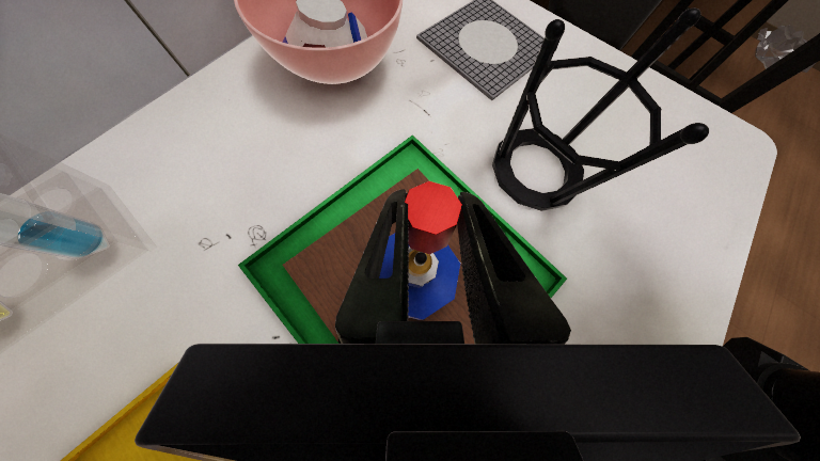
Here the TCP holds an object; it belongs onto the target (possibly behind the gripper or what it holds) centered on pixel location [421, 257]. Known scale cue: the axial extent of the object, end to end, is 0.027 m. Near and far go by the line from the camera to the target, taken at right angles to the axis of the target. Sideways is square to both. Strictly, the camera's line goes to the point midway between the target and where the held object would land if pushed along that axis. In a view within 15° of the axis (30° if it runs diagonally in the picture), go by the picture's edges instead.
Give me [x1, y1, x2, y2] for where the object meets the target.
[380, 170, 490, 280]
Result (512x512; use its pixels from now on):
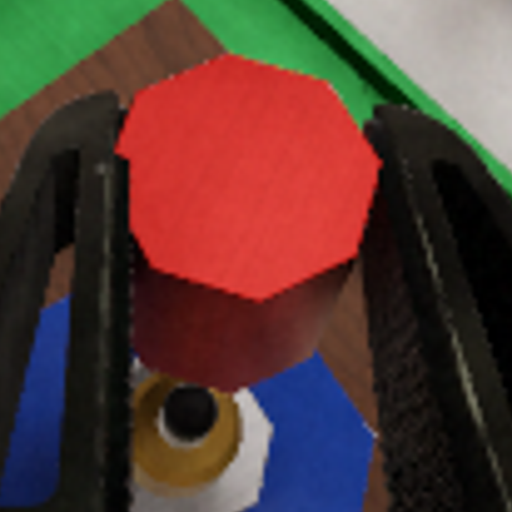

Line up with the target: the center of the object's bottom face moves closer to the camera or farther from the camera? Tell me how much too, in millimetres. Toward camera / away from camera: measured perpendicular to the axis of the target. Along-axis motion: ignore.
Closer, 9 mm

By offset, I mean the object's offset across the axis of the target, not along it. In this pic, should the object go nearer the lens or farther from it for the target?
Nearer
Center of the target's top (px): [191, 407]
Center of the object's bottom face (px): [219, 285]
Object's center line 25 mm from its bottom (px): [241, 181]
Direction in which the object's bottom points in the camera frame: [-0.02, 0.39, 0.92]
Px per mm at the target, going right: 8.1
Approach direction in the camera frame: [-0.07, 0.32, 0.95]

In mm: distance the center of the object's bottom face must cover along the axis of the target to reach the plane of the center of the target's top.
Unclear when looking along the axis: probably 6 to 23 mm. A look from the side would settle it.
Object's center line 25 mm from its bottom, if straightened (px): [254, 199]
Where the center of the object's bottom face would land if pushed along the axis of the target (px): [199, 333]
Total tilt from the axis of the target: 5°
